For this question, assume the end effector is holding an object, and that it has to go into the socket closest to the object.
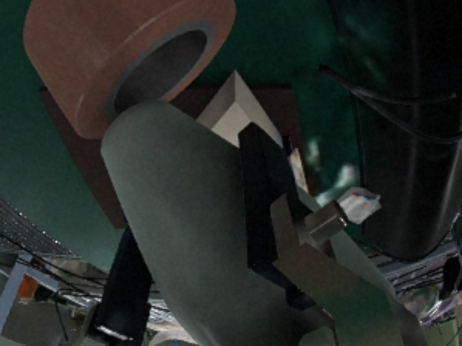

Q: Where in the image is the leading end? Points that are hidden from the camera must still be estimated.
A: (125, 114)
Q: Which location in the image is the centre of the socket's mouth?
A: (162, 74)
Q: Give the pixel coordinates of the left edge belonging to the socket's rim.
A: (117, 113)
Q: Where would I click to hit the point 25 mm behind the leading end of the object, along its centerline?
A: (162, 162)
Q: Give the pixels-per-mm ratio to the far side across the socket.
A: 0.8
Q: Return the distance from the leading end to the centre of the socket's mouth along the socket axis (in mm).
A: 2.6 mm
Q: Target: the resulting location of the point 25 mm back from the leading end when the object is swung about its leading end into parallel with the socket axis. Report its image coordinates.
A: (163, 161)
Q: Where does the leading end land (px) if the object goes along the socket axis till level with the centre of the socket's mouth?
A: (121, 110)
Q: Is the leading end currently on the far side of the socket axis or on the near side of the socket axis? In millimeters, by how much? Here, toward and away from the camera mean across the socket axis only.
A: Far side, 0.7 mm
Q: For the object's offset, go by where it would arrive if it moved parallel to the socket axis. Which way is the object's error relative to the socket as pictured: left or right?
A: Left
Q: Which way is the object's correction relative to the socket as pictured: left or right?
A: Right
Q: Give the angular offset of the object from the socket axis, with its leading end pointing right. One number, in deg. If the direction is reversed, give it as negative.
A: +0.9
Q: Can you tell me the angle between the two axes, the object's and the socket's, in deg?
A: 0.9°
